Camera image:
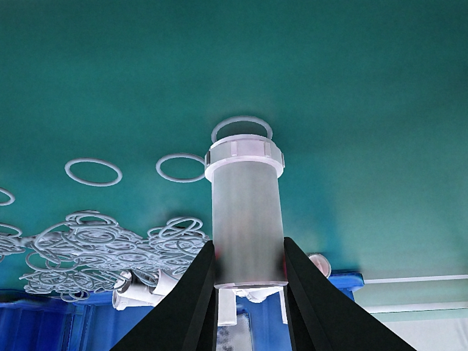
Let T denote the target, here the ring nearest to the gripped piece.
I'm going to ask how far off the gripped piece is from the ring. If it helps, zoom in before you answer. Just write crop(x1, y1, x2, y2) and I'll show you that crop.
crop(110, 80, 360, 330)
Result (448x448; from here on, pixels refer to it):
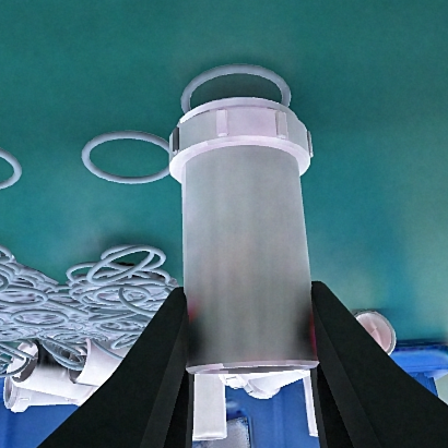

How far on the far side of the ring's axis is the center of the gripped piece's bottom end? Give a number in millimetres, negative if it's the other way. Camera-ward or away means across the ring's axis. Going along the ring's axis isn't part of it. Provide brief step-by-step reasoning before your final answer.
Leading end at x=237, y=126, ring at x=235, y=104
Gap along the axis ≈ 4.6 mm
Pushed straight on, it lands at x=236, y=109
Its miss has a component of 4.5 px away from the camera
Scale that way ≈ 2.7 px/mm
Offset = 4.5 / 2.7 = 1.7 mm
So: 1.7

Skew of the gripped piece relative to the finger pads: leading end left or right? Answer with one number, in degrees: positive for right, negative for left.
-1

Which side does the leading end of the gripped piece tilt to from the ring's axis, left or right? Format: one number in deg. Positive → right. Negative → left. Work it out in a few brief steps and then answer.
Leading end at x=237, y=126
50 mm back along its center line: x=252, y=367
If it were straight, that would be at x=254, y=363
The difference has a component of 2.4 px left
At about 5.61 px/mm, that's 2.4 / 5.61 = 0.4 mm
Its back end leans asin(0.4 / 50) = 0° that way
So: 0

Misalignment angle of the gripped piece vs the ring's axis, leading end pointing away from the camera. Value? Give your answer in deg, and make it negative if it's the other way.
-7

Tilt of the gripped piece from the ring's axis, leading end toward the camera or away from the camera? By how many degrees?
toward, 7°
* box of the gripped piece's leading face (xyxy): [176, 94, 298, 152]
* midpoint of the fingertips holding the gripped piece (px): x=248, y=307
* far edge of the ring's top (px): x=238, y=135
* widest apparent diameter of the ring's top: 110 px
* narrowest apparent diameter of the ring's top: 67 px
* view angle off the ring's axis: 53°
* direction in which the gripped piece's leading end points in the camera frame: [-0.04, -0.92, 0.39]
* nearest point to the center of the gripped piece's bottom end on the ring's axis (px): x=237, y=122
